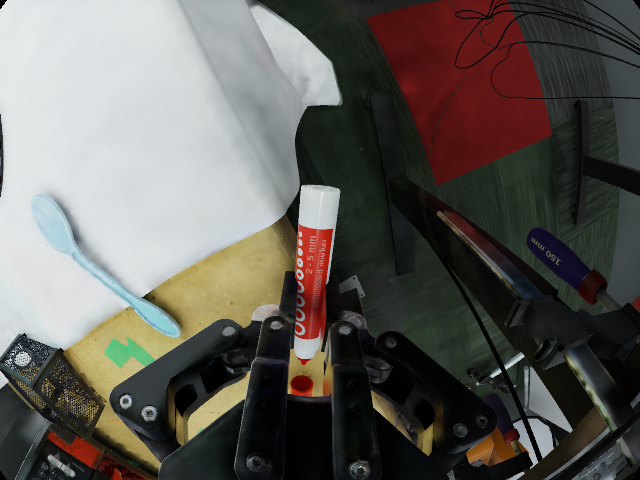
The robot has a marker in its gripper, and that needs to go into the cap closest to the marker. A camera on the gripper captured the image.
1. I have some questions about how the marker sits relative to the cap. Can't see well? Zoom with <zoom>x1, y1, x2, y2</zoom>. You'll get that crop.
<zoom>250, 310, 350, 410</zoom>
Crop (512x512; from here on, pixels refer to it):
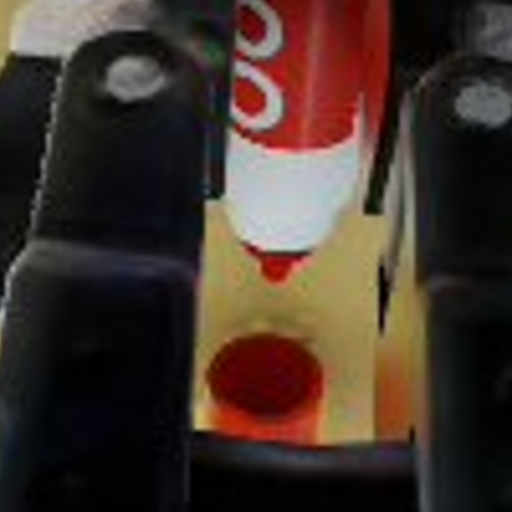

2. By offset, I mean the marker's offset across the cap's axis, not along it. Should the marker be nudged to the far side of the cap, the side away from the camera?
Yes

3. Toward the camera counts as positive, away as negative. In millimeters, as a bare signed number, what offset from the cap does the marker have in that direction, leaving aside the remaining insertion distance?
4.0

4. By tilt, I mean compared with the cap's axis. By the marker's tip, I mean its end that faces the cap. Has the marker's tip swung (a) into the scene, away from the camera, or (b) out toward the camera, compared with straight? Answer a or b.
b

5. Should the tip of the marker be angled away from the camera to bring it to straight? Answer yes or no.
yes

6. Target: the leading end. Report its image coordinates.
[275, 273]

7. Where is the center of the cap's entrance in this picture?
[265, 377]

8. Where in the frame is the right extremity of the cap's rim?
[315, 380]

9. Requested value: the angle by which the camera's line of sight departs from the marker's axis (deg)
45°

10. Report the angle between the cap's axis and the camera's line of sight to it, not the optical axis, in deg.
36°

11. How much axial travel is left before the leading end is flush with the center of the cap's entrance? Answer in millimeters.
27.7 mm

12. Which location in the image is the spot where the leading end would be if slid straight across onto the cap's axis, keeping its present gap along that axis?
[274, 250]

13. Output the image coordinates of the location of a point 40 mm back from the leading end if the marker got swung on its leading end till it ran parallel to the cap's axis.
[292, 29]

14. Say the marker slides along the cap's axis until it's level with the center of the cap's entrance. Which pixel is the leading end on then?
[266, 400]
